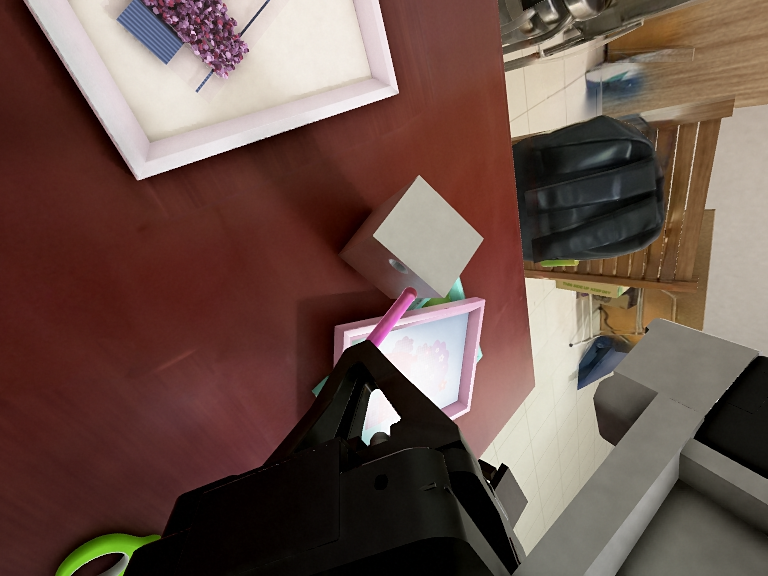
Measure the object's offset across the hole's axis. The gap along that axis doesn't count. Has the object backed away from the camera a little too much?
No

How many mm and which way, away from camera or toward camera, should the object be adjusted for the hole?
17.6 mm away from the camera.

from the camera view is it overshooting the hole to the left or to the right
to the right

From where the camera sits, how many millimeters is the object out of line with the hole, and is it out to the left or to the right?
14.8 mm, to the right

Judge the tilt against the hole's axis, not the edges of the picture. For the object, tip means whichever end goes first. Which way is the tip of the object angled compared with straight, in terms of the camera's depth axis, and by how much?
Away from the camera, 17°

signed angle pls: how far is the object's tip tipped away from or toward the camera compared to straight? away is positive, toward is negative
+17°

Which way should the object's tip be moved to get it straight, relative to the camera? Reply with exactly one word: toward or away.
toward
